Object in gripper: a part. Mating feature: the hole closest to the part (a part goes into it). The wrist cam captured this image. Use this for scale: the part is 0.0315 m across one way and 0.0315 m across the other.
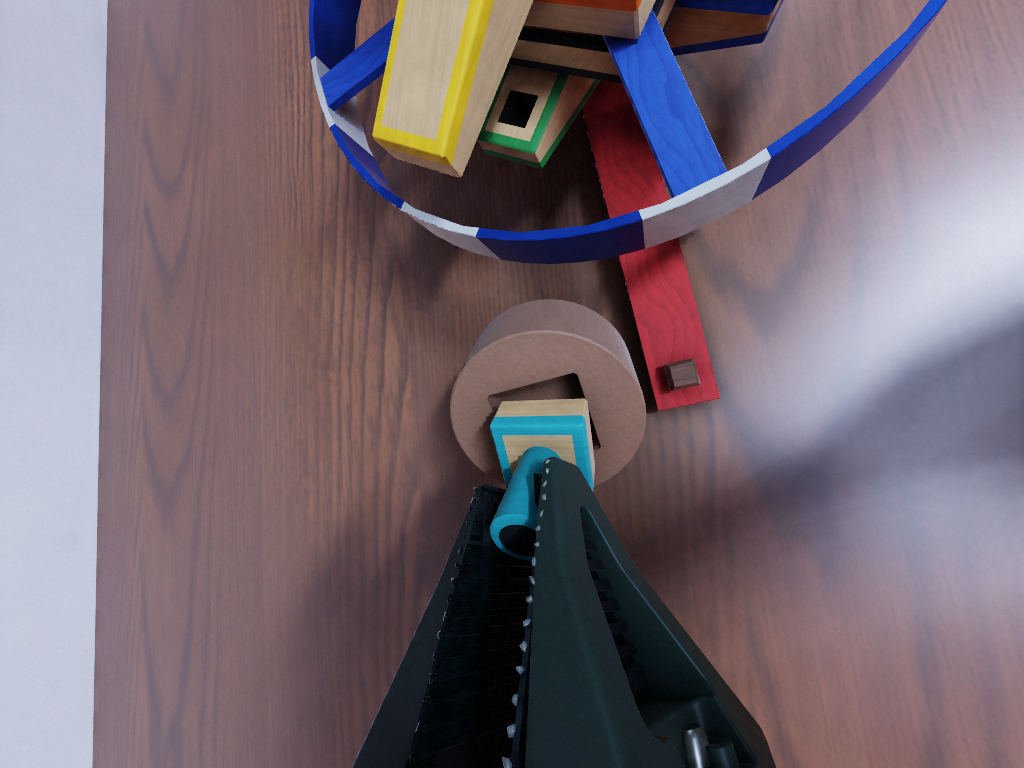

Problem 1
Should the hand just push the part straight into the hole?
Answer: Not yet. Tilt the part's tail end 6° right and 4° closer to the camera, pivoting on its leading end. Turn it 10° counterclockwise, as seen from its tail end. Move the part 1.9 mm left. Then push it straight in.

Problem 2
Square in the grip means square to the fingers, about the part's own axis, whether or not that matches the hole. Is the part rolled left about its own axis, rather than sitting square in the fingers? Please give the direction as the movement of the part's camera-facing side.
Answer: No
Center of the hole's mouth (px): (544, 422)
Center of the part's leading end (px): (549, 433)
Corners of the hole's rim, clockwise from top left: (485, 396), (576, 371), (601, 448), (517, 466)
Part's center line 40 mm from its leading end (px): (526, 519)
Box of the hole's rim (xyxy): [485, 371, 601, 466]
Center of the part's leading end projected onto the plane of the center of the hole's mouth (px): (549, 425)
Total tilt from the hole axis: 7°
